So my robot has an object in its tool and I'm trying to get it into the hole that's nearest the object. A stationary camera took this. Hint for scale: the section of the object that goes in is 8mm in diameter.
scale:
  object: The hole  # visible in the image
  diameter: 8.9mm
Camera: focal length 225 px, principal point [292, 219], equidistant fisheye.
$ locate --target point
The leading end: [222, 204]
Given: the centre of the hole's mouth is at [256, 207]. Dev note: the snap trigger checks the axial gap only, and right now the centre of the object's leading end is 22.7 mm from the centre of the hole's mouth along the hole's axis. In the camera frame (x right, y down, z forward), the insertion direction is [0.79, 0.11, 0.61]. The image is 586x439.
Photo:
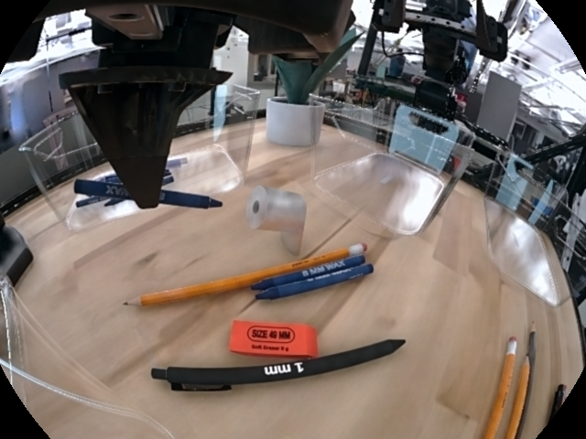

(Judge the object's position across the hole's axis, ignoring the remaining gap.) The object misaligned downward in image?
Yes
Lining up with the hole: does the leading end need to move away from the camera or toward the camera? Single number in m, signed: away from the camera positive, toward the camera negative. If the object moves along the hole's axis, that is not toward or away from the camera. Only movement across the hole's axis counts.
-0.001
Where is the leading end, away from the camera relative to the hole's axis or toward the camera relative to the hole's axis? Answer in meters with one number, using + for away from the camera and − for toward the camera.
+0.001
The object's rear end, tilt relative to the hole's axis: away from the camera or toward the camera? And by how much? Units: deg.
toward, 1°
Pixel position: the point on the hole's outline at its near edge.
[259, 207]
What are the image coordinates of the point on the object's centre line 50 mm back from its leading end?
[139, 193]
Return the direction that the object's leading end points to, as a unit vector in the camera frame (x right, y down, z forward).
[0.78, 0.09, 0.62]
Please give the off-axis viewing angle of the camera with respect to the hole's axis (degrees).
62°
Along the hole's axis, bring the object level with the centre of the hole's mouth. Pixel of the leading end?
[254, 209]
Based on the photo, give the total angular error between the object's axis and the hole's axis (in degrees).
1°
